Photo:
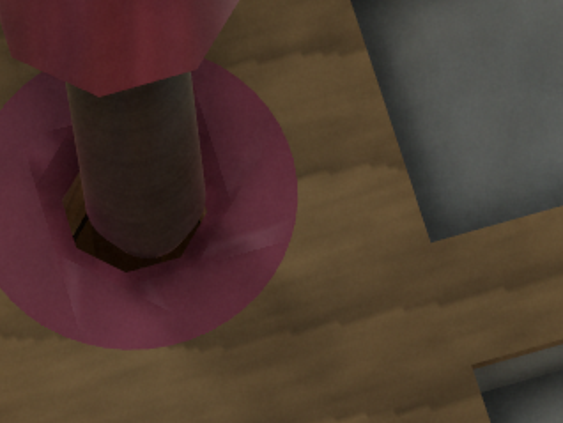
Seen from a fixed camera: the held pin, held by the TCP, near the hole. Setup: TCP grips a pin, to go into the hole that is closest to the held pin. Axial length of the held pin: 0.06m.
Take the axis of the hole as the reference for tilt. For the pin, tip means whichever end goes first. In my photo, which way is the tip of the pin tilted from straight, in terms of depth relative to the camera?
Toward the camera

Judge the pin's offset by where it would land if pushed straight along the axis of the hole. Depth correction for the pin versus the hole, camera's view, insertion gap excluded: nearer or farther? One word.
farther

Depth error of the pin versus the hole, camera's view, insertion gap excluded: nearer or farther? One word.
nearer

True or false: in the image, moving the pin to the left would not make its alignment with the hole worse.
True
